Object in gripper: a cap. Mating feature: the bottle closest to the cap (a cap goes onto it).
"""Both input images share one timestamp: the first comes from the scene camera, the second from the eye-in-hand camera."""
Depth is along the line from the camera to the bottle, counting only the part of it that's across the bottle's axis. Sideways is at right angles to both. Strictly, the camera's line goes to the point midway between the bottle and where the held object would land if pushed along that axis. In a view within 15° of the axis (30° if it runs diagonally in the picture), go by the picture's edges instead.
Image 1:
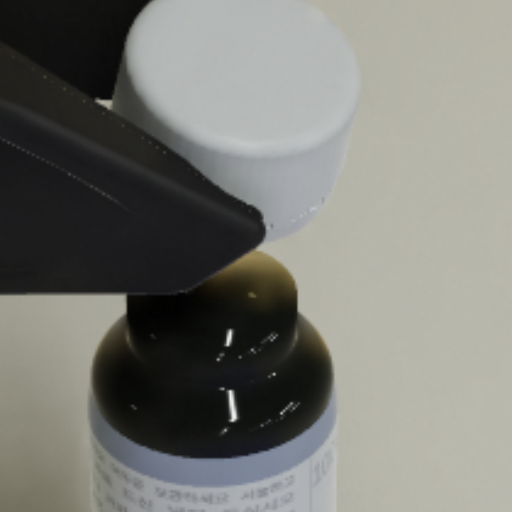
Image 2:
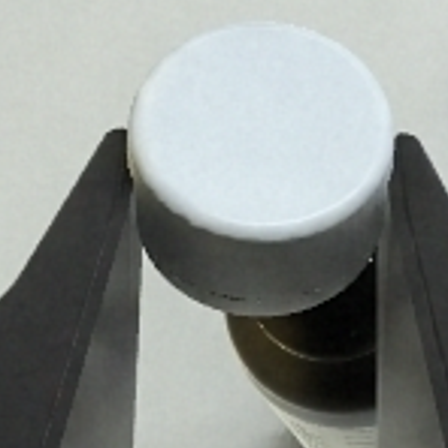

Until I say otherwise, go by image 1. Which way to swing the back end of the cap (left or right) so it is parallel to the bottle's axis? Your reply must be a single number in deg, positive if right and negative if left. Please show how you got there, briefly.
Lower end at (222, 158)
10 mm back along its center line: (240, 86)
If it were straight, that would be at (221, 67)
The difference has a component of 18.7 px right
At about 11.24 px/mm, that's 18.7 / 11.24 = 1.7 mm
Its back end leans asin(1.7 / 10) = 10° that way, so its lower end points left
=> -10

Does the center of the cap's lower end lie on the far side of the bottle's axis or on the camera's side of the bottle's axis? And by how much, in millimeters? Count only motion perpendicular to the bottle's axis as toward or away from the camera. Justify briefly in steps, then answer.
Image 1: lower end at (222, 158), bottle at (211, 292)
Image 2: lower end at (258, 209), bottle at (324, 263)
Let g be the gap along the axis, d the offset away from image 1's camera, and s the offset to the right in image 1
s ≈ 1.2 mm
In image 1 it looks 12.4 mm out along the axis: 0.79 g + 0.61 d = 12.4
In image 2 it looks -2.6 mm across the axis (right is positive): -0.94 d + 0.35 s = -2.6
Solving: g = 13.2 mm, d = 3.2 mm
=> 3.2 mm to the far side

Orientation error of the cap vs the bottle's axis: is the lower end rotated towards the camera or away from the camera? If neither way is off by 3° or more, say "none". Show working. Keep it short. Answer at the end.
If it were straight, the cap would be seen about 55° from end-on
It's seen about 42° from end-on
Its back end leans 55 - 42 = 13° towards the camera, so its lower end points away from the camera
=> Away
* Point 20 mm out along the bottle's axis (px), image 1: (208, 116)
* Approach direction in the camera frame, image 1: [-0.09, 0.77, 0.63]
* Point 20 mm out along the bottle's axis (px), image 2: (281, 187)
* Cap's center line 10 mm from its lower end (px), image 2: (260, 146)
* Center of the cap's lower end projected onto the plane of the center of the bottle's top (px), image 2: (289, 257)
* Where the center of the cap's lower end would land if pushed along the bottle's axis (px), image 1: (223, 272)

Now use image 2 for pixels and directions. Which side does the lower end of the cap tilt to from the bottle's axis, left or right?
Left

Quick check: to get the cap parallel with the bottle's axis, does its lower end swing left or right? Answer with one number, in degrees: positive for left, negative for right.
-16
